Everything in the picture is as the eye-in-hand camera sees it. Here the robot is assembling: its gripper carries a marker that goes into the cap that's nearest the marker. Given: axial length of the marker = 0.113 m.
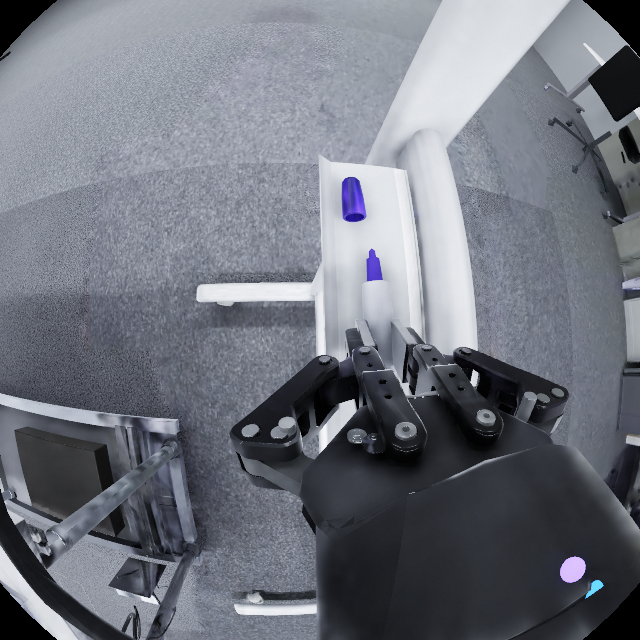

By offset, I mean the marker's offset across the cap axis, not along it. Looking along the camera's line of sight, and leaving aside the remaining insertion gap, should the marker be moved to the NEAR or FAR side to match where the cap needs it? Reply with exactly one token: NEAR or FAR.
NEAR

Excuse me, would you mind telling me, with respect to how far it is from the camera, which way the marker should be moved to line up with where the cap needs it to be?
Nearer the camera

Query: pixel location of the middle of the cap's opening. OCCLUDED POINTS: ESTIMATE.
(354, 217)

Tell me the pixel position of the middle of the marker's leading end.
(371, 248)

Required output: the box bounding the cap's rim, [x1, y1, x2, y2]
[345, 213, 364, 221]

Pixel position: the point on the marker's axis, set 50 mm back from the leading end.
(379, 329)

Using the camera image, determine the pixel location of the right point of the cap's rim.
(364, 216)

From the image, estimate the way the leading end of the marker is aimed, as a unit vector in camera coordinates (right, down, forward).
[-0.06, -0.99, 0.08]

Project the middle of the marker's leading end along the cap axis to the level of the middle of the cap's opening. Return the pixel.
(368, 218)
